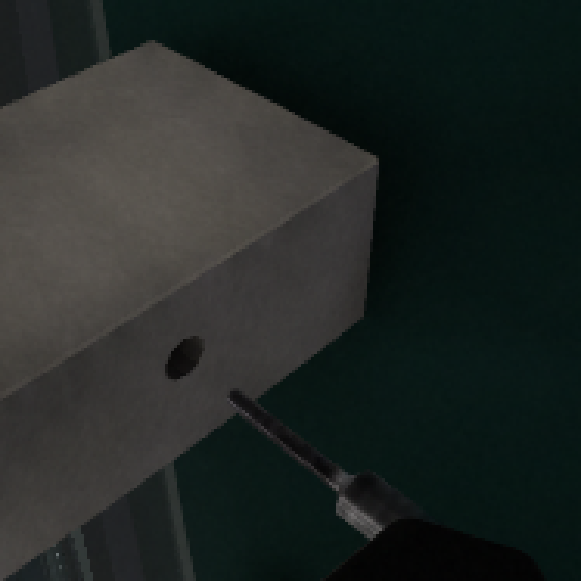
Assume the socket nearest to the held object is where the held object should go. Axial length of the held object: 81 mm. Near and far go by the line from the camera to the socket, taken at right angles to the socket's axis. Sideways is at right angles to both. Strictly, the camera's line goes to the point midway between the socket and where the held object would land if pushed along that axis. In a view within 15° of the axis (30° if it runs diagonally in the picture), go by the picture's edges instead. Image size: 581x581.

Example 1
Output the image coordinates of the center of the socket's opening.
(184, 357)
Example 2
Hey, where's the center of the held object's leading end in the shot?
(230, 394)
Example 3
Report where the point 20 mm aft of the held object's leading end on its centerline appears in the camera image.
(361, 497)
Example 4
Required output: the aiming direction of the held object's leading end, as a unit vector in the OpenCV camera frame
[-0.69, -0.43, 0.58]
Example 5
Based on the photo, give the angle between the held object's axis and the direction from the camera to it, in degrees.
61.0°
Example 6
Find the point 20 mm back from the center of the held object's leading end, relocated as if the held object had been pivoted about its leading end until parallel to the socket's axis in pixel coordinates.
(362, 496)
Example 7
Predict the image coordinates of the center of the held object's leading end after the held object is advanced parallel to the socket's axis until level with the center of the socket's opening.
(176, 351)
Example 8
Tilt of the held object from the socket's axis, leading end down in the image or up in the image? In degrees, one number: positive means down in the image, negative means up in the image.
-0.5
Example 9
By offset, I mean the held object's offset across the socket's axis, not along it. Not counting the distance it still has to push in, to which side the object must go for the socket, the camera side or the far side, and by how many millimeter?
To the far side, 2.4 mm.
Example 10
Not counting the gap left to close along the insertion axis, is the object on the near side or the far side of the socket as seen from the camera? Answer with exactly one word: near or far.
near
